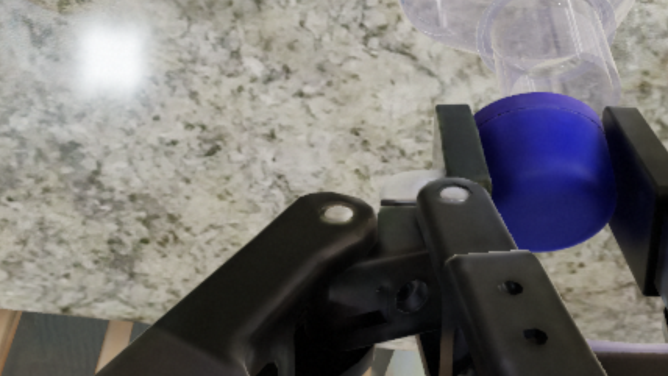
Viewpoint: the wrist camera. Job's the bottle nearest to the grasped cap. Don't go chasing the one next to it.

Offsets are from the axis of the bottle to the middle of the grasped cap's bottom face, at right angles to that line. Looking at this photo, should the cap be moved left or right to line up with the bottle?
It should be moved right.

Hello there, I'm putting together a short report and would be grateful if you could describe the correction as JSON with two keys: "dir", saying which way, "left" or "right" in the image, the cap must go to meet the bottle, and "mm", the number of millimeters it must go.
{"dir": "right", "mm": 8.2}

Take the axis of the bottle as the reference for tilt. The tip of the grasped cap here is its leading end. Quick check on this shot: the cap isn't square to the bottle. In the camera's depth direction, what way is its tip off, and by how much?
Toward the camera, 4°

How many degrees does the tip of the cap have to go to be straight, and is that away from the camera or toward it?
4°, away from the camera

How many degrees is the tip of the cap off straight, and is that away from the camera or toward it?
4°, toward the camera

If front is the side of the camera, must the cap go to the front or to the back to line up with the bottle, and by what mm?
To the front, 5.9 mm.

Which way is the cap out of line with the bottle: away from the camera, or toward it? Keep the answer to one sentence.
It is out of line away from the camera.
